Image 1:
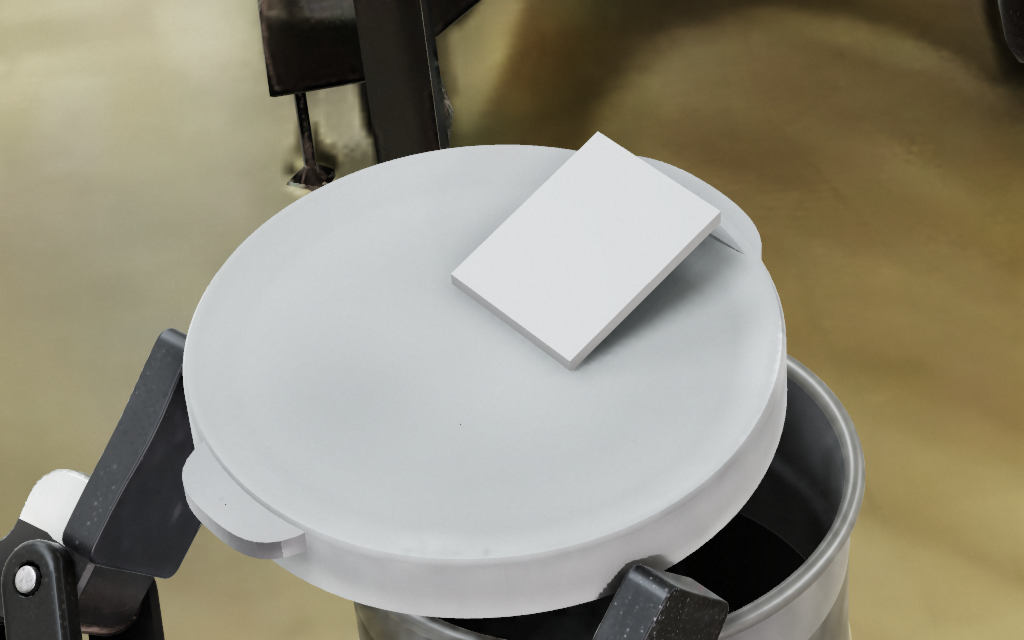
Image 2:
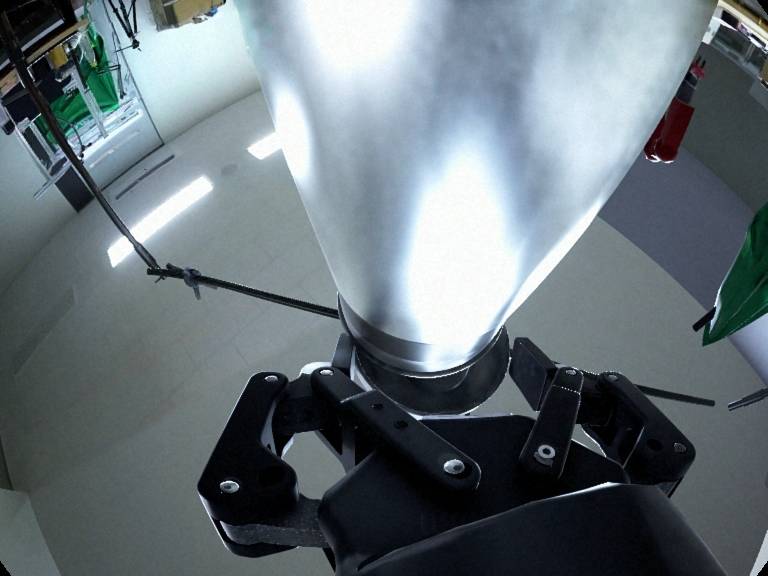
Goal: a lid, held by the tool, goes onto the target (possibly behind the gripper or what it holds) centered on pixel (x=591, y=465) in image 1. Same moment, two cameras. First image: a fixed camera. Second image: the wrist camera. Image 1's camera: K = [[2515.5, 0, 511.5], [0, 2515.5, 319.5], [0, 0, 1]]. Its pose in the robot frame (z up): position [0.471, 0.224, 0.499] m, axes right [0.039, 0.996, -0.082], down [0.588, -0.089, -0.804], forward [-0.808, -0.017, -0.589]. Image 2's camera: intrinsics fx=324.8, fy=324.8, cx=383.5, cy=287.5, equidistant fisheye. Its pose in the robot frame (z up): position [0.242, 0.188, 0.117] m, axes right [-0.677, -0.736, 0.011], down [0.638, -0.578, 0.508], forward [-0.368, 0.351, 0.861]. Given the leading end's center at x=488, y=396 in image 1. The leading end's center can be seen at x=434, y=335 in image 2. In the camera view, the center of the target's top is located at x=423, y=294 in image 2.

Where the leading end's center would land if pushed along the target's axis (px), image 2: x=439, y=319
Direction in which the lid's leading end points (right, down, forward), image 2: [0.09, -0.57, -0.82]
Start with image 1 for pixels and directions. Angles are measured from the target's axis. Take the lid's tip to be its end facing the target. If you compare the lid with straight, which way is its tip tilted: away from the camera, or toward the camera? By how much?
Away from the camera, 7 degrees
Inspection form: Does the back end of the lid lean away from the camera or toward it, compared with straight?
The back end leans 7° toward the camera.
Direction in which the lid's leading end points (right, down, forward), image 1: [0.06, 0.73, 0.68]
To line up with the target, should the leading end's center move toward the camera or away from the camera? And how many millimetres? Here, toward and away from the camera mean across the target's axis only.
Away, 5.2 mm
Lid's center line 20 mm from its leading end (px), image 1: x=479, y=296
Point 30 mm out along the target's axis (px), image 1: x=578, y=306
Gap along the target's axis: 19.2 mm
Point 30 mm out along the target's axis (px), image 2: x=418, y=320
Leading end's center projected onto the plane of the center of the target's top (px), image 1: x=499, y=495
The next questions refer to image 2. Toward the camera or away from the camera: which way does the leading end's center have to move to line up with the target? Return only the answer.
Away
